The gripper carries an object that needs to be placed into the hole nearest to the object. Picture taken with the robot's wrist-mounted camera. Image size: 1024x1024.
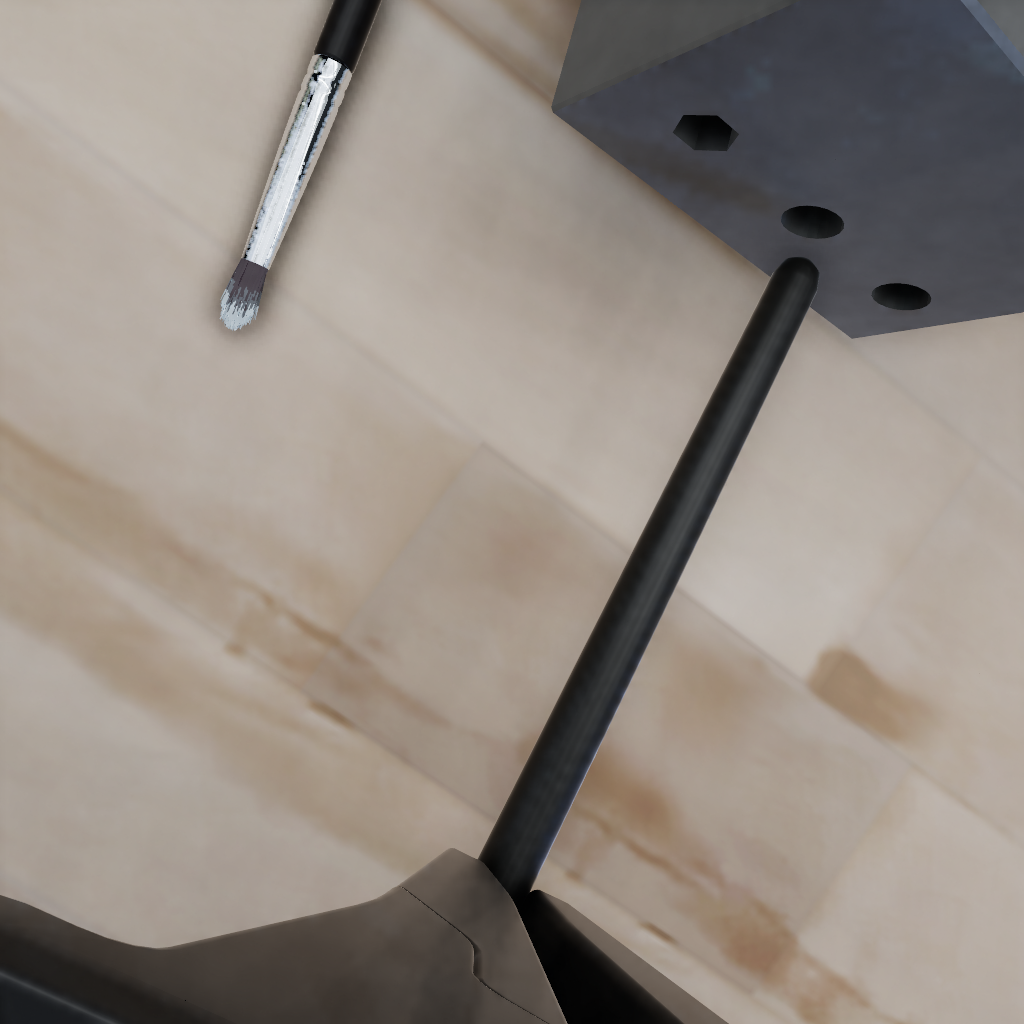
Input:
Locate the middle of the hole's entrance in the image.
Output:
(812, 222)
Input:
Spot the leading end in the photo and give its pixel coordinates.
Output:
(804, 261)
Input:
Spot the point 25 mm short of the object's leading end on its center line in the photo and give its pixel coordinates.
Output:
(702, 472)
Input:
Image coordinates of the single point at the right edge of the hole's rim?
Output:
(844, 227)
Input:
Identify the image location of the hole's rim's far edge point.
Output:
(808, 238)
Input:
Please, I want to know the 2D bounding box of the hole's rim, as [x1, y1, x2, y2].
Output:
[780, 205, 843, 238]
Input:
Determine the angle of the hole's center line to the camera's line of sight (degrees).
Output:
60
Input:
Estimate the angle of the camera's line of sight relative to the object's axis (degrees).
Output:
66
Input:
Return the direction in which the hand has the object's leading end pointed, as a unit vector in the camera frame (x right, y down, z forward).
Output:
[0.45, -0.89, 0.10]
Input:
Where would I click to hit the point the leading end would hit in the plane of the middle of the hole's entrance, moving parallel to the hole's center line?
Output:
(813, 222)
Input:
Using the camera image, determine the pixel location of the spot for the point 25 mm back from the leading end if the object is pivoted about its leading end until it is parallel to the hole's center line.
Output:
(756, 485)
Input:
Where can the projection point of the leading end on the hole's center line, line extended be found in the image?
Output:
(803, 261)
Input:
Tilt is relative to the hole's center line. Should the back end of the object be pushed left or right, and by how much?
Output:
Right, 13°
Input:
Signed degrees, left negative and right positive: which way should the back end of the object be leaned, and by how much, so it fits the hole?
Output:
+13°
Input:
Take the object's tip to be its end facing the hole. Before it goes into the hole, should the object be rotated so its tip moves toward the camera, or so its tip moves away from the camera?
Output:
It should be rotated so its tip moves away from the camera.
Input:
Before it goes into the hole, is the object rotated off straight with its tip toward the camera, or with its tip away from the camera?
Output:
It's rotated with its tip toward the camera.
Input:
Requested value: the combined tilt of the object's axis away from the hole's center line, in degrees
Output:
13
